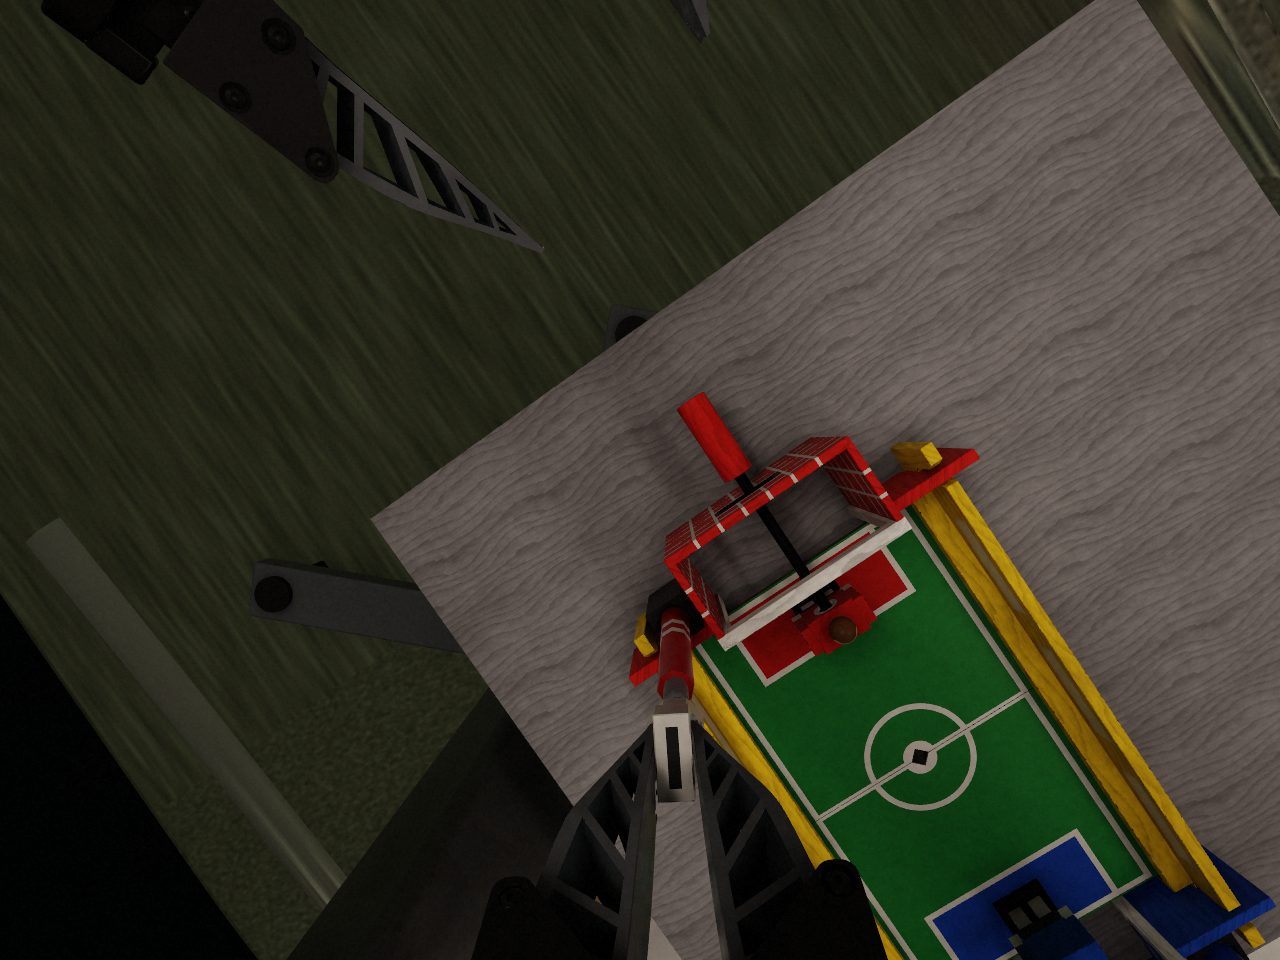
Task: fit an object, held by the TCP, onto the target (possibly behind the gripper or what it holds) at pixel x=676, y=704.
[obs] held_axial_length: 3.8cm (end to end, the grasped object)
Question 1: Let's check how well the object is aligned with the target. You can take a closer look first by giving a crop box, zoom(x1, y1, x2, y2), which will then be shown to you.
zoom(620, 680, 780, 840)
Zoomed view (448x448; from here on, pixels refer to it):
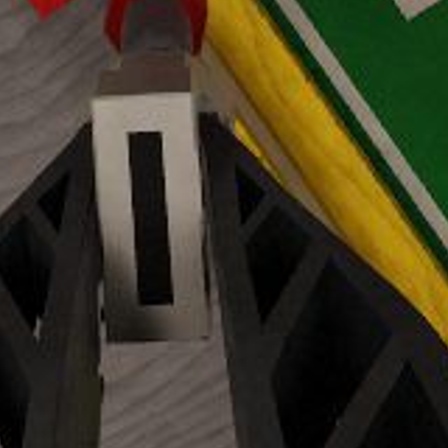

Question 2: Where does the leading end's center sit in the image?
(159, 128)

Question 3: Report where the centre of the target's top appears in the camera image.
(157, 68)

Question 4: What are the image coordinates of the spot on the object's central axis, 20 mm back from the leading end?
(155, 170)

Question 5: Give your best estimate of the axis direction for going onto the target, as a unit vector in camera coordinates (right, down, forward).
[0.05, -0.06, 1.00]

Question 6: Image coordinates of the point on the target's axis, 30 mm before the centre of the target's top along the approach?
(159, 197)

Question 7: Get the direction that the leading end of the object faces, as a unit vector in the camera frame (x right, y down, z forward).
[0.08, 0.18, 0.98]

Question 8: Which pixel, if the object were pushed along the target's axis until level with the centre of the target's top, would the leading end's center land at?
(159, 74)

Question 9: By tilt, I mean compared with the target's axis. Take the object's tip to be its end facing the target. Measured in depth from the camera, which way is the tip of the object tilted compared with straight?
Away from the camera

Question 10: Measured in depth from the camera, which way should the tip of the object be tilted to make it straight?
Toward the camera

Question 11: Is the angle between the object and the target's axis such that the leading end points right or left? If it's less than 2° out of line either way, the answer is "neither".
neither

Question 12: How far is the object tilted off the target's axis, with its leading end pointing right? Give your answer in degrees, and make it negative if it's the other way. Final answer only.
+1

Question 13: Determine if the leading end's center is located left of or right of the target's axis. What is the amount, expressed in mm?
0.2 mm right

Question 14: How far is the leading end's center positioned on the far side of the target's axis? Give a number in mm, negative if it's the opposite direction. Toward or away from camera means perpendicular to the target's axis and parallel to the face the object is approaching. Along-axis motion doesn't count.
+0.7

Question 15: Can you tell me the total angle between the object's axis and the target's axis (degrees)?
14
